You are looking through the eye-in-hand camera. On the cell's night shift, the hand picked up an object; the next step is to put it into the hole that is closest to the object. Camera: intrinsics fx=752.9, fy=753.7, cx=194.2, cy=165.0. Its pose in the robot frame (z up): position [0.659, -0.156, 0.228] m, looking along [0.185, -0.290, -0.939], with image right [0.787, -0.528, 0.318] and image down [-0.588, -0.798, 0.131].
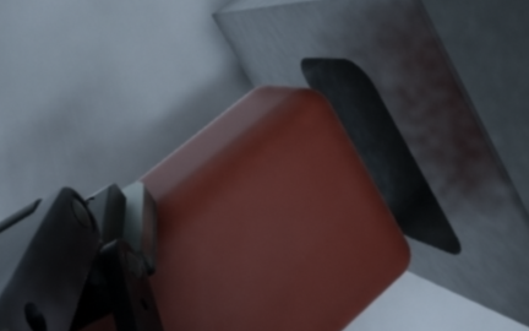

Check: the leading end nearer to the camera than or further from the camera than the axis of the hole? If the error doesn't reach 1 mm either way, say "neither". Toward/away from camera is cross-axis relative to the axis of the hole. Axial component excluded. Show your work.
Leading end at [344, 166], hole at [378, 155]
Gap along the axis ≈ 10.1 mm
Pushed straight in, it lands at [370, 146]
Its miss has a component of 0.1 px further from the camera
Scale that way ≈ 1.29 px/mm
Offset = 0.1 / 1.29 = 0.1 mm
=> neither

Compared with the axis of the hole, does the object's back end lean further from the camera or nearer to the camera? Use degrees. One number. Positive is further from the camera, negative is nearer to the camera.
-3

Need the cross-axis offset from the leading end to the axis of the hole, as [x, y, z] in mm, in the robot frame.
[0.0, -3.3, 1.6]

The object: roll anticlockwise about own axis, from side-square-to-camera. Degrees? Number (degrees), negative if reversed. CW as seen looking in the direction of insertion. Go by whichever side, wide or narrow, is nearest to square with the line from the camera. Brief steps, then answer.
Across its leading end, its midline runs from [298, 84] to [387, 241]
Square to the camera, that would run from [279, 92] to [412, 242]
So it's rolled about 29° clockwise
=> -29

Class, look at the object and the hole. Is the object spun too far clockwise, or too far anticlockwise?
clockwise

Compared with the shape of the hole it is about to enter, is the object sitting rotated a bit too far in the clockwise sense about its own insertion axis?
Yes

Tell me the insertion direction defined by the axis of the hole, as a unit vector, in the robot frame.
[1.00, 0.00, 0.00]

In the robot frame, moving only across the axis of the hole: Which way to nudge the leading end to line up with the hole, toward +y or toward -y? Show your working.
Move toward the bottom of the picture ≈ 3.6 mm, along [0.00, -0.91, 0.42]
Move further from the camera ≈ -0.1 mm, along [0.00, -0.42, -0.91]
y: 3.6 × -0.91 + -0.1 × -0.42 = -3.2 mm
=> -y

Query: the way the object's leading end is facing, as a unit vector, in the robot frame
[1.00, 0.01, -0.07]

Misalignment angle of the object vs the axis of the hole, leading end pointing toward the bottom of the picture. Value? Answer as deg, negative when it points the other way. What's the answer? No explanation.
-2

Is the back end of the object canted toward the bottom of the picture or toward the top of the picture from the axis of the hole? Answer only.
down
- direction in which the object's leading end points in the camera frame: [0.76, -0.61, 0.25]
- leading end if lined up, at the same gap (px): [352, 176]
